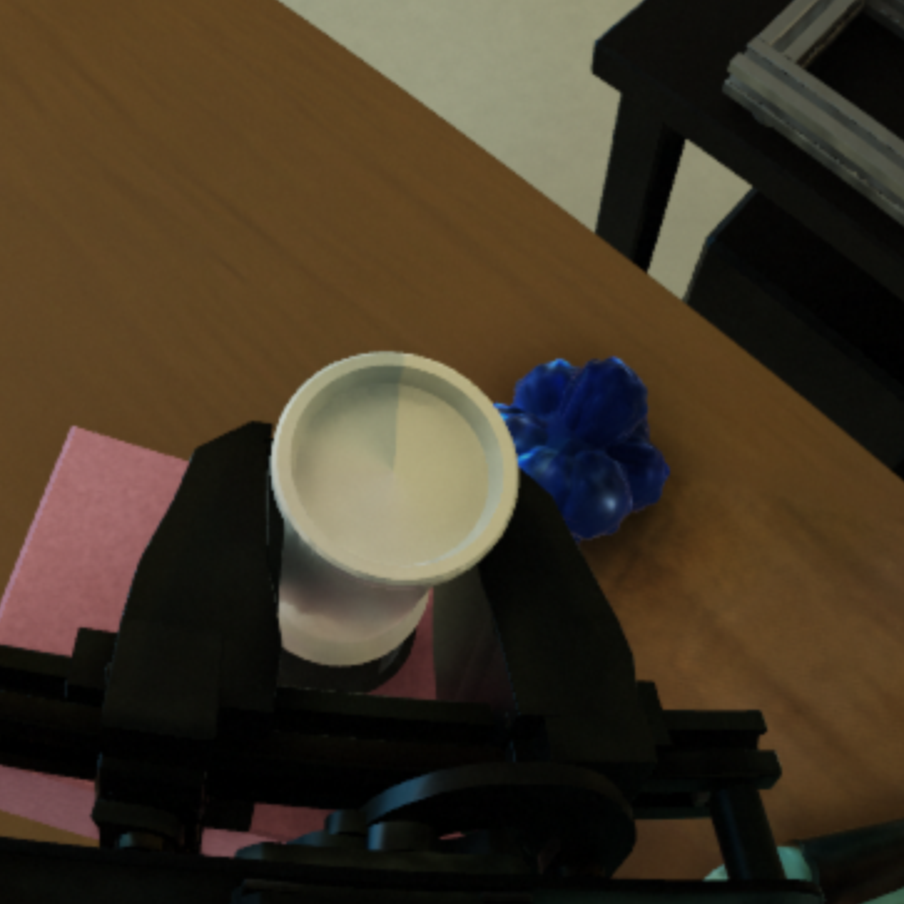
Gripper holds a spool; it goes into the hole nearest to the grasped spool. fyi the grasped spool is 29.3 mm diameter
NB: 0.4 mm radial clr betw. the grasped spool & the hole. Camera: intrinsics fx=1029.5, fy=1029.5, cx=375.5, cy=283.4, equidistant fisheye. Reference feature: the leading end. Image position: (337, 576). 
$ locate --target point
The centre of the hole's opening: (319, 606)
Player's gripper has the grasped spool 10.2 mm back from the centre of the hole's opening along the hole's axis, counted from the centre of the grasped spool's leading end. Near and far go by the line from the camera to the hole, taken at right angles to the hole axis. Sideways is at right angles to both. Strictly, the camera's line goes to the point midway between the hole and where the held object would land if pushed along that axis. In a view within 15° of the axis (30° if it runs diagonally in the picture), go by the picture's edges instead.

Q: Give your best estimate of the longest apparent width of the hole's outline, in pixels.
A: 182
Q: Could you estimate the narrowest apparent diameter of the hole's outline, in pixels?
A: 153
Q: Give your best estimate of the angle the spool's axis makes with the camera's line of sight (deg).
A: 17
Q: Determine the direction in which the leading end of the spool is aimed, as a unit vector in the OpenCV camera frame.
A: [-0.18, 0.52, 0.84]
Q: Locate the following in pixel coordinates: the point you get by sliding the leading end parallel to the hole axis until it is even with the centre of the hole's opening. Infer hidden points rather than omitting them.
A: (322, 605)
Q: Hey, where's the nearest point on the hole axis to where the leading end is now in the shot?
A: (334, 577)
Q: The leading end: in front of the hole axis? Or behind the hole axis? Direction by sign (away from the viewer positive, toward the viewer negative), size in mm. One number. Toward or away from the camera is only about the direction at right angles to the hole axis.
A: 1
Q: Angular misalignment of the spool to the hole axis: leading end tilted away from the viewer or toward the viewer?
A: away
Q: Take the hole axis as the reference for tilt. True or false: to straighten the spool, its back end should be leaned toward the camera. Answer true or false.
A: false
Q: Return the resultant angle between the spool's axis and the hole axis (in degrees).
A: 15
